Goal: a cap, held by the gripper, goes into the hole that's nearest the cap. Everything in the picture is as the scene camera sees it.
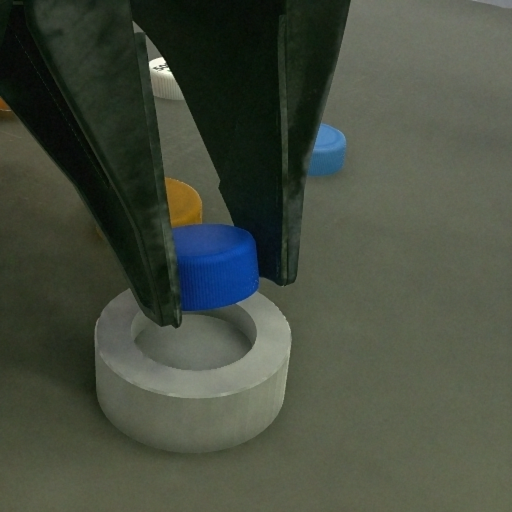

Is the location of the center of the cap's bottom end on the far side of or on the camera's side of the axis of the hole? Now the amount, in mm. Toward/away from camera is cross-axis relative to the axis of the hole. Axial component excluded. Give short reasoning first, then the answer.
Bottom at (200, 287), hole at (194, 329)
Gap along the axis ≈ 15.8 mm
Pushed straight in, it lands at (198, 334)
Its miss has a component of 5.1 px towards the camera
Scale that way ≈ 2.25 px/mm
Offset = 5.1 / 2.25 = 2.3 mm
Final answer: camera's side, 2.3 mm
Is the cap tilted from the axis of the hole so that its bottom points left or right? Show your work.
Bottom at (200, 287)
10 mm back along its center line: (197, 251)
If it were straight, that would be at (202, 255)
The difference has a component of 5.3 px left
At about 3.87 px/mm, that's 5.3 / 3.87 = 1.4 mm
Its tail end leans asin(1.4 / 10) = 8° that way, so its bottom points right
Final answer: right
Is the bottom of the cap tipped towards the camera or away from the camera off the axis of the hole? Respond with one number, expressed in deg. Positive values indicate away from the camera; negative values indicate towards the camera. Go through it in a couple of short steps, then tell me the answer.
Bottom at (200, 287)
10 mm back along its center line: (197, 251)
If it were straight, that would be at (202, 255)
The difference has a component of 4.9 px away from the camera
At about 2.08 px/mm, that's 4.9 / 2.08 = 2.4 mm
Its tail end leans asin(2.4 / 10) = 14° that way, so its bottom points towards the camera
Final answer: -14
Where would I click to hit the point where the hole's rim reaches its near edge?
(191, 370)
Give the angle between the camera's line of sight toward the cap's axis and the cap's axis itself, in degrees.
69 deg
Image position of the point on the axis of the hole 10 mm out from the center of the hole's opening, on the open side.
(195, 299)
